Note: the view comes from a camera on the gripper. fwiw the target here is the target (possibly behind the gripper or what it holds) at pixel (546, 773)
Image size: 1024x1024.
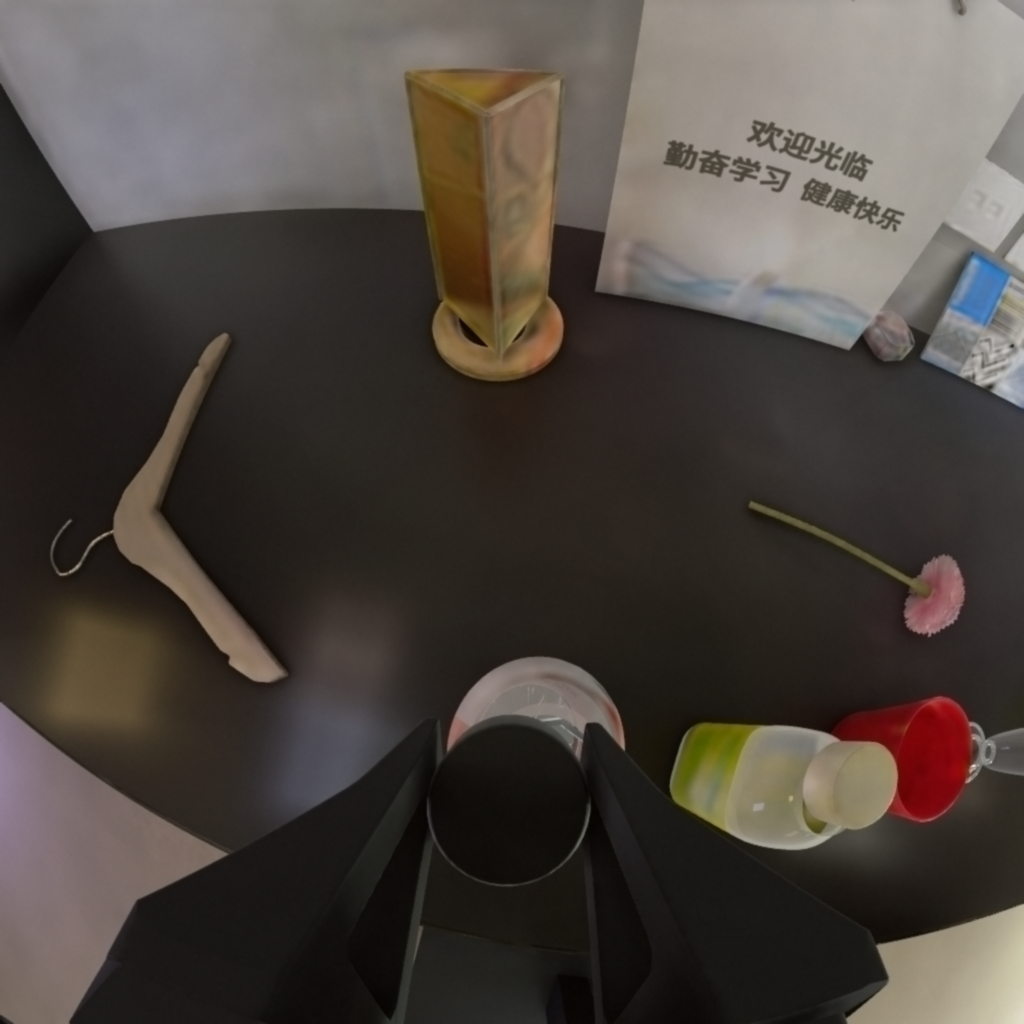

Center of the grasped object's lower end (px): [509, 790]
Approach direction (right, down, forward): [0.00, 0.36, 0.93]
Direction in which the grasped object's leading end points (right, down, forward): [0.01, 0.29, 0.96]
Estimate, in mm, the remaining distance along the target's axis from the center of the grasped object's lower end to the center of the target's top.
Unclear when looking along the axis: about 5 to 19 mm. A side view would help.
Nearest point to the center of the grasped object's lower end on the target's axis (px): [551, 783]
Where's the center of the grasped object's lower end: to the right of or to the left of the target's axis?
Left
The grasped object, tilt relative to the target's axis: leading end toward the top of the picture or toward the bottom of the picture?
Up
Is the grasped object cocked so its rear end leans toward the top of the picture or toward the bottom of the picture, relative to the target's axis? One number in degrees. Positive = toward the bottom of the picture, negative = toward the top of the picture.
4
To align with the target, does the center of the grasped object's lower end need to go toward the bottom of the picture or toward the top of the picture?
Up
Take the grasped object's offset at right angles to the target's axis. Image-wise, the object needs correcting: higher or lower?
Higher
